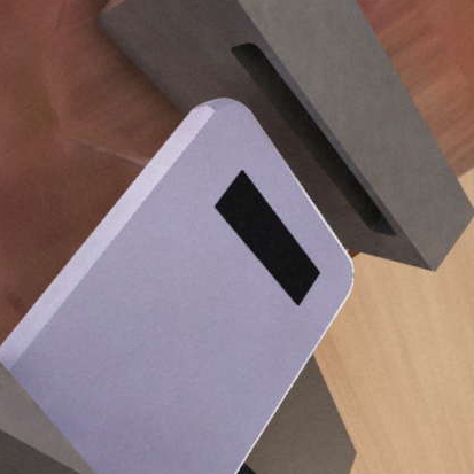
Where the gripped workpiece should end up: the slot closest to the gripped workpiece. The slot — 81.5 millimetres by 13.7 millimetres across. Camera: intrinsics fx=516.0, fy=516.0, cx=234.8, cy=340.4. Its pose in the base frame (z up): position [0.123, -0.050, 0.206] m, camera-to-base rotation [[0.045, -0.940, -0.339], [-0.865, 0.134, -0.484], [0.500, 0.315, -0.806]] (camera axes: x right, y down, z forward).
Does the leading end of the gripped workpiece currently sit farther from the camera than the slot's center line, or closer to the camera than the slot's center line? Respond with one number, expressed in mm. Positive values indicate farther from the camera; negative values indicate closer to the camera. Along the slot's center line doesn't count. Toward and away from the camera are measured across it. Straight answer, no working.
1.7
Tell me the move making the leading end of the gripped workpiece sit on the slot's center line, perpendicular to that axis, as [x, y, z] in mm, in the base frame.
[0.4, 0.4, 1.7]
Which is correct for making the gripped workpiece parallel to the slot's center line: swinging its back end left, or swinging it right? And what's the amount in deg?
0°
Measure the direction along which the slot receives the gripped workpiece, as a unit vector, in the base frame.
[0.77, -0.63, 0.00]
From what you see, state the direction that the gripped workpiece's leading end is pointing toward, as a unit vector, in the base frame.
[0.70, -0.69, -0.17]
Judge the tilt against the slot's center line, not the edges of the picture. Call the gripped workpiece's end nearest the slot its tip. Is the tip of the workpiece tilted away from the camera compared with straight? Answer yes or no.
yes
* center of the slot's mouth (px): (324, 154)
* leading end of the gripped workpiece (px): (295, 191)
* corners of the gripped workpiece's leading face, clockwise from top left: (220, 102), (243, 95), (358, 264), (334, 262)
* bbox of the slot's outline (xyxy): [228, 40, 400, 237]
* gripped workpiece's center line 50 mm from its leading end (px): (205, 318)
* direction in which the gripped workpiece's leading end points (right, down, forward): [0.55, -0.80, 0.23]
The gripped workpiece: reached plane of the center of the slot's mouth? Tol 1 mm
no
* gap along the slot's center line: 14.1 mm
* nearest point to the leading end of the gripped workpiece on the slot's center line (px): (298, 190)
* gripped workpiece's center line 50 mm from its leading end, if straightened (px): (202, 321)
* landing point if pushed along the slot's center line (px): (321, 155)
